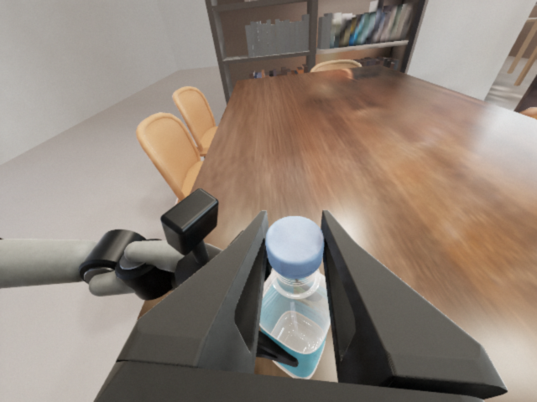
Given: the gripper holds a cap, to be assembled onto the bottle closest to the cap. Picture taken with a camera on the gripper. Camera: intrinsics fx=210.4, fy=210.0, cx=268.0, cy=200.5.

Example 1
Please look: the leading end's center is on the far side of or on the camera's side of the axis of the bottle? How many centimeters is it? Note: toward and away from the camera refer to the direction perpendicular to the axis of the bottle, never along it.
Camera's side, 0.2 cm
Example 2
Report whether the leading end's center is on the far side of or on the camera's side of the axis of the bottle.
Camera's side
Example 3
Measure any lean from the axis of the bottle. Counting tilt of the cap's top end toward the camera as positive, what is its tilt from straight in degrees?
5°
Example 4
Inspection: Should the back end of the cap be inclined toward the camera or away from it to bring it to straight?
The back end should be inclined 5° away from the camera.
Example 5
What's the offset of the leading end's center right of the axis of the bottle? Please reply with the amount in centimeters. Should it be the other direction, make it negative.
0.0
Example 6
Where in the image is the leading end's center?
(294, 253)
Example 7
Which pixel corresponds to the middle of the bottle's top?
(295, 260)
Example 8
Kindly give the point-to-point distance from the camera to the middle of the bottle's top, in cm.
13.4 cm
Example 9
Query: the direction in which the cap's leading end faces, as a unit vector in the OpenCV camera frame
[0.10, 0.70, 0.71]
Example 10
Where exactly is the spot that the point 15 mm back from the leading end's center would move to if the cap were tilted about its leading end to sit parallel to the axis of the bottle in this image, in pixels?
(294, 235)
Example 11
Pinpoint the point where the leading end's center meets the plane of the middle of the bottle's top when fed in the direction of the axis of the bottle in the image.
(294, 263)
